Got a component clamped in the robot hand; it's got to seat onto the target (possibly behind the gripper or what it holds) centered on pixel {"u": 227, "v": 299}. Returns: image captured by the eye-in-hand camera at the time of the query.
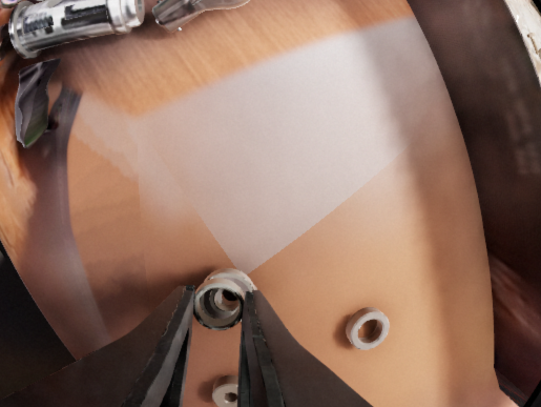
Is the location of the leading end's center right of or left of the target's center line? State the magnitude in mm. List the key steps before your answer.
Leading end at [219, 300], target at [227, 299]
Gap along the axis ≈ 7.0 mm
Pushed straight on, it lands at [220, 294]
Its miss has a component of 7.8 px left
Scale that way ≈ 2.68 px/mm
Offset = 7.8 / 2.68 = 2.9 mm
Final answer: Left, 2.9 mm
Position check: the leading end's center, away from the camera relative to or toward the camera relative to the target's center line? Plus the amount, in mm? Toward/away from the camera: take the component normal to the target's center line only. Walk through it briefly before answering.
Leading end at [219, 300], target at [227, 299]
Gap along the axis ≈ 7.0 mm
Pushed straight on, it lands at [220, 294]
Its miss has a component of 5.2 px toward the camera
Scale that way ≈ 2.45 px/mm
Offset = 5.2 / 2.45 = 2.1 mm
Final answer: Toward, 2.1 mm
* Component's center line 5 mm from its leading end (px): [218, 306]
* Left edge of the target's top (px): [198, 296]
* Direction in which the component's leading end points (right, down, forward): [0.01, 0.01, 1.00]
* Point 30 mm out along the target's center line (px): [225, 337]
